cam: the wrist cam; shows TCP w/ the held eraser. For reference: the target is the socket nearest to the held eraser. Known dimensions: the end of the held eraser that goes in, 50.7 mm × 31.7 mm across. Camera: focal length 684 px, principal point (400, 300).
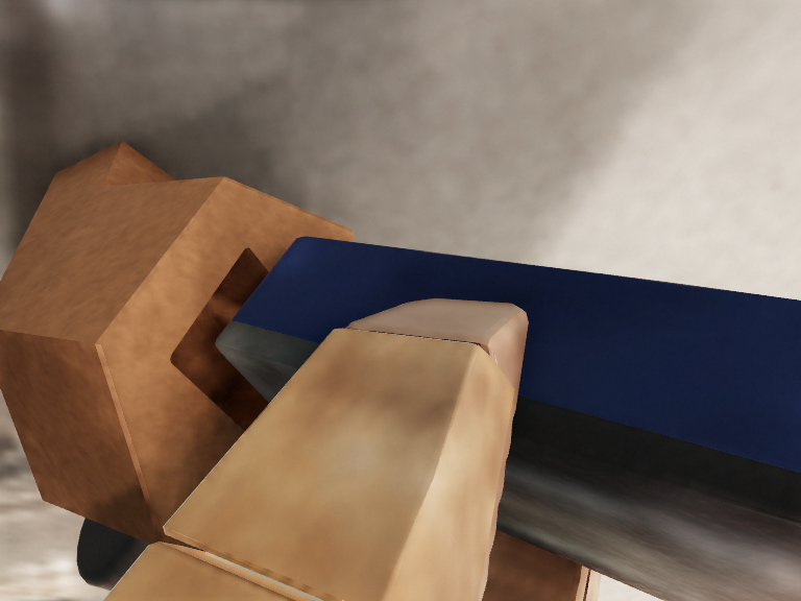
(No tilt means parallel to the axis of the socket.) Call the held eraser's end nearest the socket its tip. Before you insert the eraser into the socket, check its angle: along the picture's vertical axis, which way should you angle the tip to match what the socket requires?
Down
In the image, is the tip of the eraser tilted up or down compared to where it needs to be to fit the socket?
up
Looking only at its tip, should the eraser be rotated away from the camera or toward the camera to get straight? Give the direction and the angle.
Toward the camera, 3°
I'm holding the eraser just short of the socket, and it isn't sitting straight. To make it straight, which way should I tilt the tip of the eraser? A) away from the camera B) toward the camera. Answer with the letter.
B
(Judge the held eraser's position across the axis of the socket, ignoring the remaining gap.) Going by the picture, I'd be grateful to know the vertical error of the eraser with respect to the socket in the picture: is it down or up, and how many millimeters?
Up, 4.8 mm
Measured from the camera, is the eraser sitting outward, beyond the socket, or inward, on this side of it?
Outward
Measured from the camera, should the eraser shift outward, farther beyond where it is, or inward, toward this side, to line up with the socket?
Inward
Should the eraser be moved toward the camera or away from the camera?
toward the camera
